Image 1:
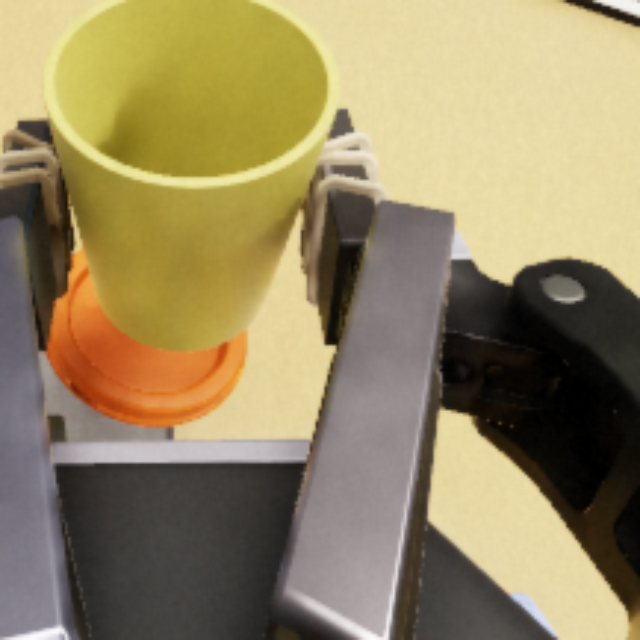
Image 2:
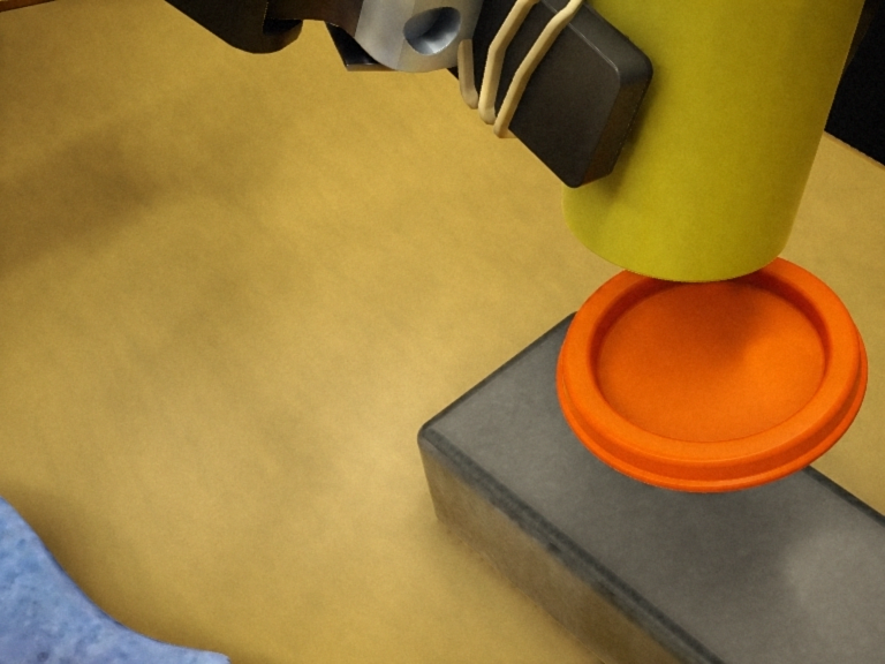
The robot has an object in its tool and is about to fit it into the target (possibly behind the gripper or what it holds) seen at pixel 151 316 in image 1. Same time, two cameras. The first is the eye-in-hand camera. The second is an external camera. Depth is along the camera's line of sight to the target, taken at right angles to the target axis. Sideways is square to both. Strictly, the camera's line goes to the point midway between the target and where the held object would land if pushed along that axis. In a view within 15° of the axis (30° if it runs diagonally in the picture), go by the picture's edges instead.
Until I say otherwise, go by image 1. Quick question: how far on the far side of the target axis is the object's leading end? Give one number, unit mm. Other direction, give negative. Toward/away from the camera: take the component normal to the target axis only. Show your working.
Image 1: lower end at [180, 278], target at [151, 316]
Image 2: lower end at [675, 217], target at [707, 348]
Let g be the gap along the axis, d the offset away from image 1's camera, and s the offset to the right in image 1
s ≈ 1.9 mm
In image 1 it looks 9.9 mm out along the axis: 0.56 g + 0.83 d - 0.01 s = 9.9
In image 2 it looks 20.9 mm out along the axis: 0.68 g - 0.68 d - 0.28 s = 20.9
Solving: g = 26.0 mm, d = -5.6 mm
So: -5.6
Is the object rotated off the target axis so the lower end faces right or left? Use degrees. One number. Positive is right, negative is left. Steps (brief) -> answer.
Lower end at [180, 278]
50 mm back along its center line: [189, 93]
If it were straight, that would be at [269, 104]
The difference has a component of 75.4 px left
At about 6.39 px/mm, that's 75.4 / 6.39 = 11.8 mm
Its upper end leans asin(11.8 / 50) = 14° that way, so its lower end points right
So: 14
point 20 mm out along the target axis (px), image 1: [174, 270]
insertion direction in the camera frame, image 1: [-0.26, 0.52, 0.82]
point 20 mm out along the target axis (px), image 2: [703, 263]
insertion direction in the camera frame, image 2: [0.15, 0.68, 0.72]
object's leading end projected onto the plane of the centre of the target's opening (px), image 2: [683, 330]
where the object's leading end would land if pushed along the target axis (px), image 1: [149, 338]
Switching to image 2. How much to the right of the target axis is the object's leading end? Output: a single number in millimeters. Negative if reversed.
-3.9
